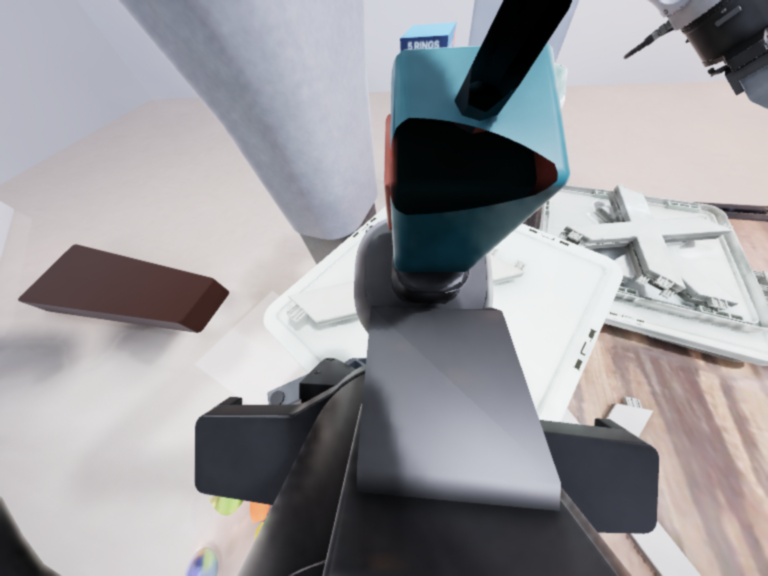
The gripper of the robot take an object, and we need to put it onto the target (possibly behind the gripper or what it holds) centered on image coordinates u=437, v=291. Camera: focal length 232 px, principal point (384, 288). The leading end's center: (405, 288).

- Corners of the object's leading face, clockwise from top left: (282, 308), (399, 205), (525, 269), (417, 435)
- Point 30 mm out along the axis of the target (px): (440, 272)
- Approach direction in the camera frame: [0.10, 0.54, 0.84]
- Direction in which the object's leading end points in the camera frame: [0.05, 0.51, 0.86]
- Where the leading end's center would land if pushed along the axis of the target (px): (406, 293)
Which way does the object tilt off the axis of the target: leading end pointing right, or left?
Left
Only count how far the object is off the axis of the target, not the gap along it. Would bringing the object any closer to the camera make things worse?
Yes
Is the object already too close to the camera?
Yes
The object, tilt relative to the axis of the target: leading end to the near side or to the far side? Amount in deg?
Far side, 1.4°
